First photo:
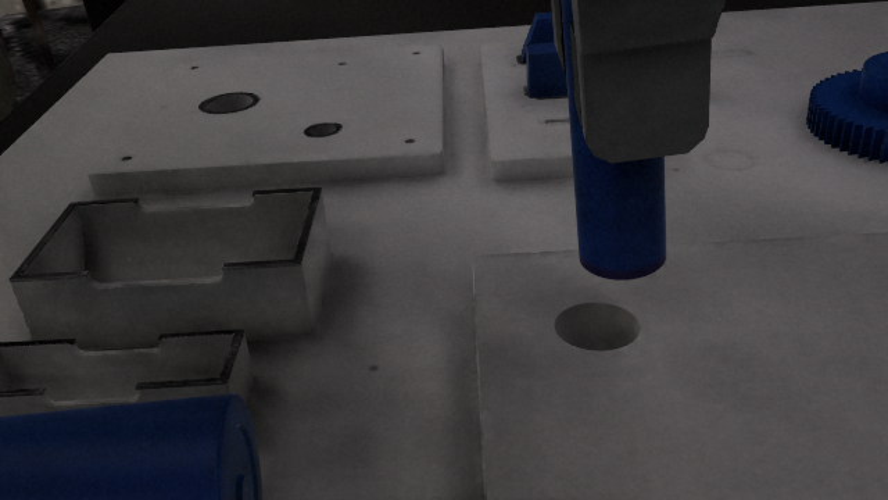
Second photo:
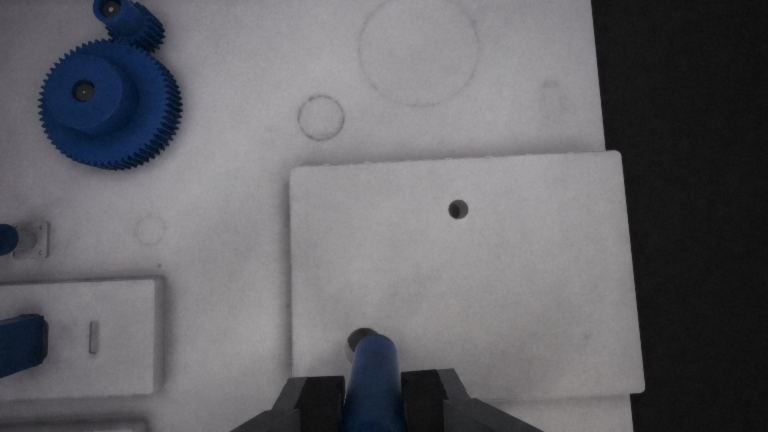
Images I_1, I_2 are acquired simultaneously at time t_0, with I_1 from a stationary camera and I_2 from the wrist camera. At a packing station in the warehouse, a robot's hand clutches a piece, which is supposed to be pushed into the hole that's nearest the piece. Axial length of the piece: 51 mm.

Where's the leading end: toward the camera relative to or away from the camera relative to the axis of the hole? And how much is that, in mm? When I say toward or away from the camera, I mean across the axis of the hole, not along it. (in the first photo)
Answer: 5 mm toward

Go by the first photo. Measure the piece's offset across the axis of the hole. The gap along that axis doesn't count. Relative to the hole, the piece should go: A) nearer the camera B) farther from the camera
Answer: B
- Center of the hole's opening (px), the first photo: [597, 325]
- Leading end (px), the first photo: [622, 258]
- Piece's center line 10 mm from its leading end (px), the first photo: [620, 211]
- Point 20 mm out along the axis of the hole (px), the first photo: [598, 238]
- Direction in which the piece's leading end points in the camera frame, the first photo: [0.14, 0.86, 0.50]
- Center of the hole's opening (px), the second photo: [364, 348]
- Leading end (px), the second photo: [376, 354]
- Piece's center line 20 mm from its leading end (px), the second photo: [374, 382]
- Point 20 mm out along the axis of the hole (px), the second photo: [360, 366]
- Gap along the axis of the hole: 19 mm
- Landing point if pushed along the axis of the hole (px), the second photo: [377, 339]
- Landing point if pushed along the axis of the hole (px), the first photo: [619, 340]

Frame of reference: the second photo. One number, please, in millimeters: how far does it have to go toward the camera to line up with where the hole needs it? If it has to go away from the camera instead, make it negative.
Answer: -5 mm

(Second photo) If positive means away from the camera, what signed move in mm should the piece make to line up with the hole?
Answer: +5 mm
